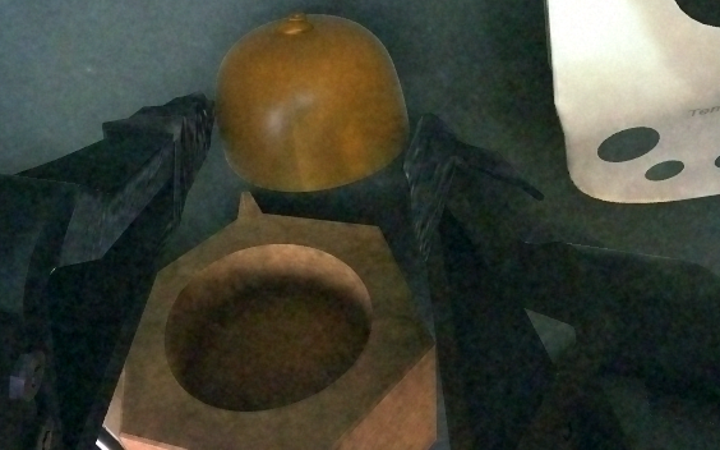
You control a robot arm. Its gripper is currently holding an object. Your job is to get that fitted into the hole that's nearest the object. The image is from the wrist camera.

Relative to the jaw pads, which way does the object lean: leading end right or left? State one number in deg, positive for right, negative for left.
16
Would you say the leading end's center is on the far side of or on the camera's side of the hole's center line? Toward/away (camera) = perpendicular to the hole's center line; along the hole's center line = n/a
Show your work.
Leading end at [316, 136], hole at [268, 313]
Gap along the axis ≈ 32.7 mm
Pushed straight in, it lands at [331, 232]
Its miss has a component of 65.5 px away from the camera
Scale that way ≈ 2.84 px/mm
Offset = 65.5 / 2.84 = 23.1 mm
Final answer: Far side
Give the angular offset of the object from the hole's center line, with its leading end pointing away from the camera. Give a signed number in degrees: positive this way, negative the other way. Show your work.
If it were straight, the object would be seen about 56° from end-on
It's seen about 55° from end-on
Its tail end leans 56 - 55 = 1° towards the camera, so its leading end points away from the camera
Final answer: 1
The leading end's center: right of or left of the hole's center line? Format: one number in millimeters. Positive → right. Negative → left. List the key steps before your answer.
Leading end at [316, 136], hole at [268, 313]
Gap along the axis ≈ 32.7 mm
Pushed straight in, it lands at [331, 232]
Its miss has a component of 77.2 px right
Scale that way ≈ 3.84 px/mm
Offset = 77.2 / 3.84 = 20.1 mm
Final answer: 20.1
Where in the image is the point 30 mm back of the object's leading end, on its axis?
[298, 23]
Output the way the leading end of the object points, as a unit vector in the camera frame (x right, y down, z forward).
[0.12, 0.81, 0.58]
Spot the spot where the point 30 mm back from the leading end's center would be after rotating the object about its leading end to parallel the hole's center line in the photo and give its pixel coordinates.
[299, 22]
